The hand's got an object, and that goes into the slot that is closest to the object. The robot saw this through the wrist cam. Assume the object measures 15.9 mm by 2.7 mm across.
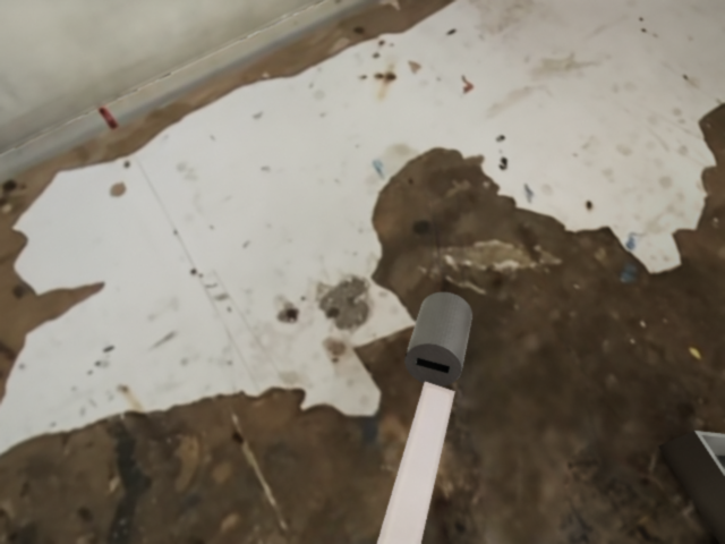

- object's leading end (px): (439,388)
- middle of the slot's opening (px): (432,365)
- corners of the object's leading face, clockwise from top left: (424,381), (454,391), (453,395), (423,385)
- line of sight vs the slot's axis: 44°
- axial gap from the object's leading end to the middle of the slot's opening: 28.3 mm
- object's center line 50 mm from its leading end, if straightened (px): (420,469)
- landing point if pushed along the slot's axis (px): (447,351)

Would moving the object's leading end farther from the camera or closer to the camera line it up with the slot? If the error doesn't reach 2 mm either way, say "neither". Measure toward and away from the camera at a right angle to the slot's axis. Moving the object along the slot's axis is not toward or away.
farther

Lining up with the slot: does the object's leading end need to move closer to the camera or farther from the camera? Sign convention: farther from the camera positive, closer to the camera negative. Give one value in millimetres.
13.2

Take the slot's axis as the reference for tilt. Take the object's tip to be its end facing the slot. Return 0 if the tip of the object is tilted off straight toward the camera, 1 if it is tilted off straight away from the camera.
1

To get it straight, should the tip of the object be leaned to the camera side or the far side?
Lean it 4° to the camera side.

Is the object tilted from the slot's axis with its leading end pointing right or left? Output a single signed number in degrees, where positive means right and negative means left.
1

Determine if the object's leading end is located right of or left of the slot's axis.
right

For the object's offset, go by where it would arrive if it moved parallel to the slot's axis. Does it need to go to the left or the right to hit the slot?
left
